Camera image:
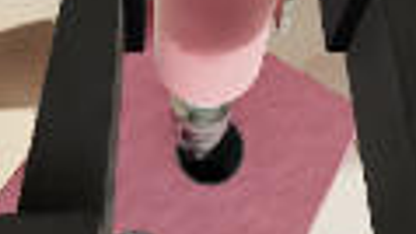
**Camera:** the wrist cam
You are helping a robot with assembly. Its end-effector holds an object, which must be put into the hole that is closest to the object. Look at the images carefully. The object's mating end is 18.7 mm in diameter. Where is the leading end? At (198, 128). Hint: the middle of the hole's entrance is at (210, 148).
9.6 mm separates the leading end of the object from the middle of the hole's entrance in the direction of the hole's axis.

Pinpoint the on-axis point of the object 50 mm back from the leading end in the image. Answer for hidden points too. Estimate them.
(208, 51)
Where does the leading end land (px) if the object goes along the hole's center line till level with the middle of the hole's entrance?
(196, 139)
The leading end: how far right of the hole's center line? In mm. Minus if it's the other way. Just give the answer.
-5
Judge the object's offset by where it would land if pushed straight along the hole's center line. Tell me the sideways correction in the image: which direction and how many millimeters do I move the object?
Right, 5 mm
